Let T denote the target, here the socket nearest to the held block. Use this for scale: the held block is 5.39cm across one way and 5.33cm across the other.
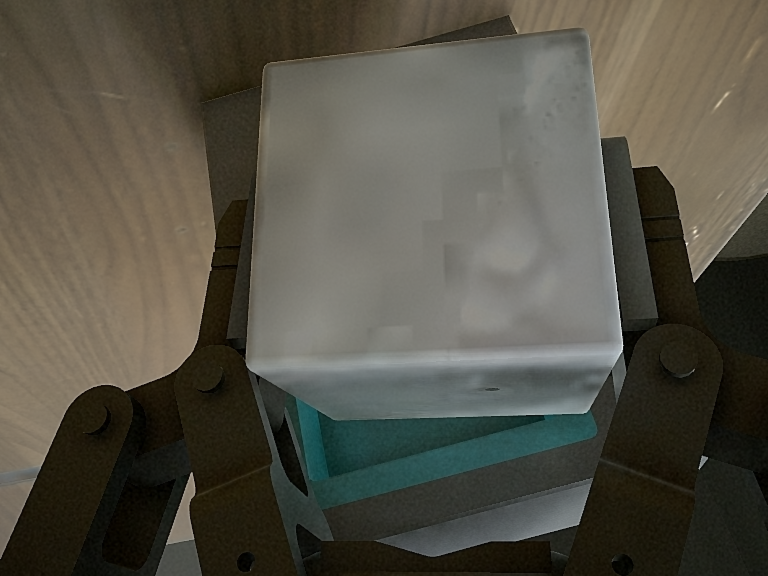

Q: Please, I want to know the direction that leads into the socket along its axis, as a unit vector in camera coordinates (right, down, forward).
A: [0.16, 0.49, 0.86]
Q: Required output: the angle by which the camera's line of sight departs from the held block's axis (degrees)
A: 18°
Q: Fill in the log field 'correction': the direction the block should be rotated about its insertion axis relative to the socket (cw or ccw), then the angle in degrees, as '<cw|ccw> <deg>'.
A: ccw 14
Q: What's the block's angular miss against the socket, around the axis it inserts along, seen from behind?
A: 14 degrees clockwise
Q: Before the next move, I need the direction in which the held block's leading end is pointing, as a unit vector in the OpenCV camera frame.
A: [0.18, 0.31, 0.93]
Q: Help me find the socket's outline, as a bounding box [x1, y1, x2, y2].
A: [275, 213, 560, 482]
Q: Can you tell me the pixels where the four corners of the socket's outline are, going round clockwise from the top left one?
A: [275, 272], [486, 213], [560, 415], [309, 482]
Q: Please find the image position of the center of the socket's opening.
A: [405, 337]
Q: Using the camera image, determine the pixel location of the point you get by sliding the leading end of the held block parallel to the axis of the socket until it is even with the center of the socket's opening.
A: [458, 329]
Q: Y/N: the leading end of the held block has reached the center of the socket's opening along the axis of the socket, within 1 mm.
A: no
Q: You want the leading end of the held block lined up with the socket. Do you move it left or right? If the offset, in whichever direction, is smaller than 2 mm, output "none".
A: left
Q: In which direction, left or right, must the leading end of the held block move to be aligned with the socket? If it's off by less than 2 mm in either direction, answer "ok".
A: left
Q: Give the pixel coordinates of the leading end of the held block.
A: [452, 296]
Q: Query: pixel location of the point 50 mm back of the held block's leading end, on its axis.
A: [424, 200]
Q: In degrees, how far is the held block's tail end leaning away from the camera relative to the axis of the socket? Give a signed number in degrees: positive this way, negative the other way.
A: -10
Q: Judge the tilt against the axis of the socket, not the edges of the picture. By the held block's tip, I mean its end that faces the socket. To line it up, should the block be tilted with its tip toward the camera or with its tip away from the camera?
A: Tilt it 10° with its tip toward the camera.
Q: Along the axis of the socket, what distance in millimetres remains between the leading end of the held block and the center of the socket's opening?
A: 16.4 mm
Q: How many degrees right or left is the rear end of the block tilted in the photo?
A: 3° left.
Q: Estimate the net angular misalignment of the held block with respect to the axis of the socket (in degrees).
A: 11°
